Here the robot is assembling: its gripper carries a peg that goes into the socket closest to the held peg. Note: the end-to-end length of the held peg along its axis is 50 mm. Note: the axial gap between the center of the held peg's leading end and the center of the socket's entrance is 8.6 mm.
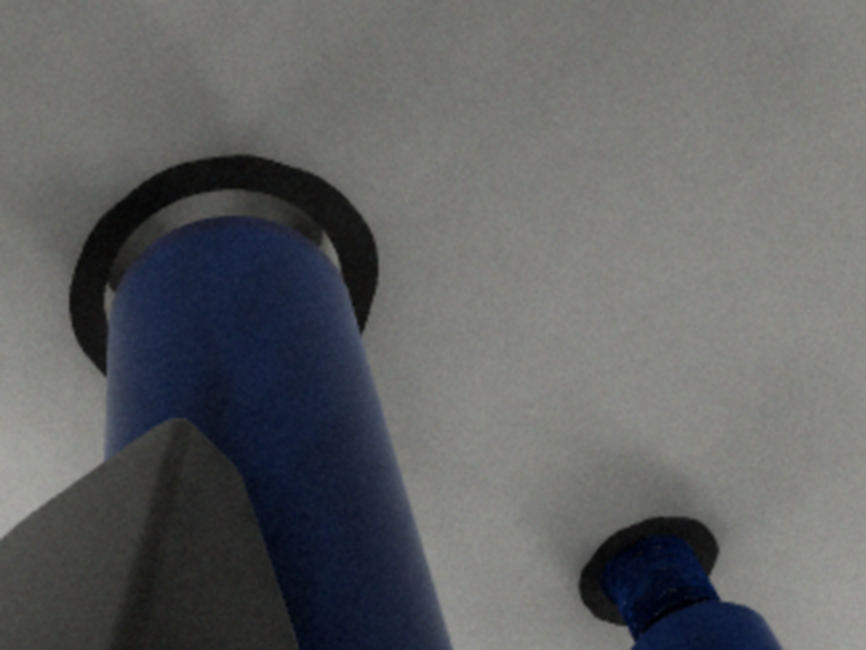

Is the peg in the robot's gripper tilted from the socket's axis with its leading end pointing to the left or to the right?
right

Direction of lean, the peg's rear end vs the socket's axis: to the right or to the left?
left

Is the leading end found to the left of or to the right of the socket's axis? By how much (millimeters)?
left, 0.1 mm

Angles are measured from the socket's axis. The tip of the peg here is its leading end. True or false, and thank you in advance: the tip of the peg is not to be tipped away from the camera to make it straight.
True

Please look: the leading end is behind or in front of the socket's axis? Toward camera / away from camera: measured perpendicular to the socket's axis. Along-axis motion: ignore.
in front

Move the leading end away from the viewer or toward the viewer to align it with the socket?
away

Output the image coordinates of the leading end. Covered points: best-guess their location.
(231, 327)

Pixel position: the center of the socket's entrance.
(225, 298)

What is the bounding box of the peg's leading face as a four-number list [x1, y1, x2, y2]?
[108, 212, 351, 432]

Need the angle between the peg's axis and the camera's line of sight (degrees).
27°

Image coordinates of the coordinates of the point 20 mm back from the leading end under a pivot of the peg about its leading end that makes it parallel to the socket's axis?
(279, 526)

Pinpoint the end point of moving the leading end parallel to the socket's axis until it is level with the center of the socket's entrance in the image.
(214, 260)

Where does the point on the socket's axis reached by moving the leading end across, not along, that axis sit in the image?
(241, 366)
